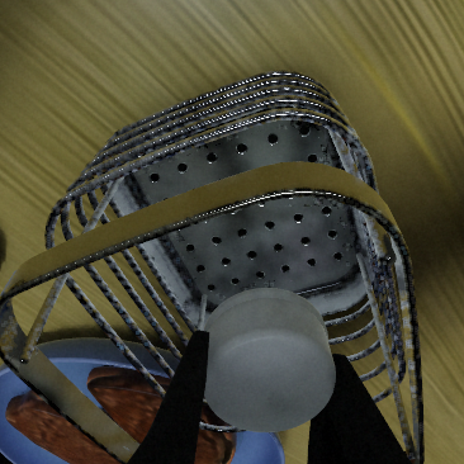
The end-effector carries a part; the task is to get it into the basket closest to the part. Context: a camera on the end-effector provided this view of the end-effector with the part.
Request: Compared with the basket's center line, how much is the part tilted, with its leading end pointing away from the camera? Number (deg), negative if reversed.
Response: 12

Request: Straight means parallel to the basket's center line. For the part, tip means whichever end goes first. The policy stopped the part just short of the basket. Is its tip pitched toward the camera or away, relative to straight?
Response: Its tip is pitched away from the camera.

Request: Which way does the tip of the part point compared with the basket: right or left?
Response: Left
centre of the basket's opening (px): (248, 325)
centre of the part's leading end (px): (264, 342)
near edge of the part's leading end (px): (265, 286)
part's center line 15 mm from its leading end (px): (268, 380)
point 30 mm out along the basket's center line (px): (246, 424)
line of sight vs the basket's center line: 45 deg
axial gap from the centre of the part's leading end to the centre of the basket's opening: 6 mm
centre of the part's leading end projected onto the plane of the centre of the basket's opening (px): (264, 324)
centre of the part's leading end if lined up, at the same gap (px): (247, 343)
